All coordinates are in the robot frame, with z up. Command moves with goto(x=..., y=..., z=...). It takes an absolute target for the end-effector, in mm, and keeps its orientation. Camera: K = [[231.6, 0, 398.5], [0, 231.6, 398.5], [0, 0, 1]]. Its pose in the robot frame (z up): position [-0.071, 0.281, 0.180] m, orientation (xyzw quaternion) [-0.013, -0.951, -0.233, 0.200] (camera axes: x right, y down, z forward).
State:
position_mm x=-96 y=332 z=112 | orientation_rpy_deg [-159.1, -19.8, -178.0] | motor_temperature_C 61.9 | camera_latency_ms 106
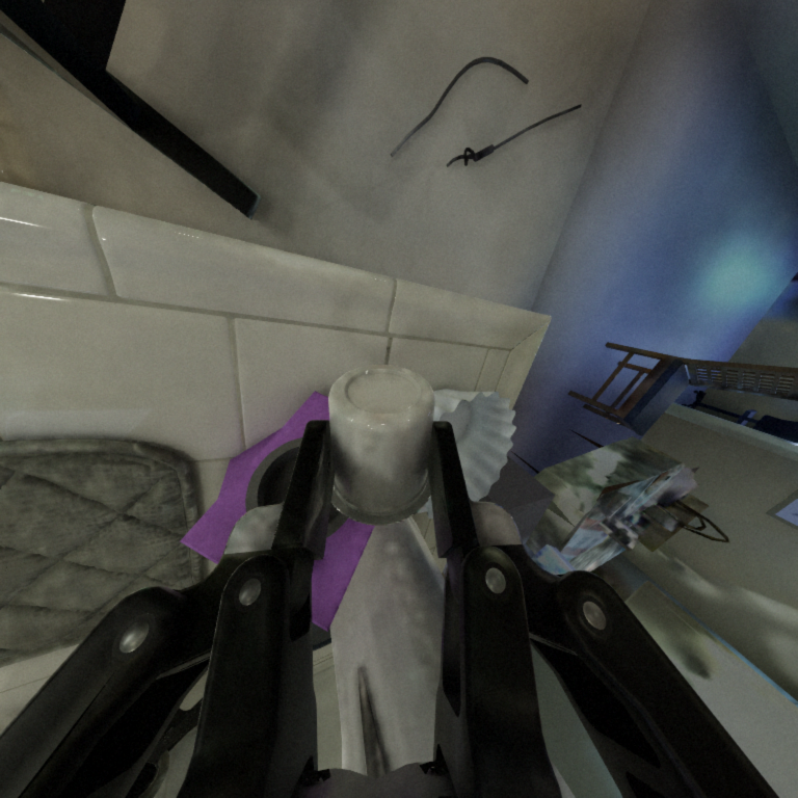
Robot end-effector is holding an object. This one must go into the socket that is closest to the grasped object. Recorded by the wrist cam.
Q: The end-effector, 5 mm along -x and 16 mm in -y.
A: goto(x=-101, y=316, z=112)
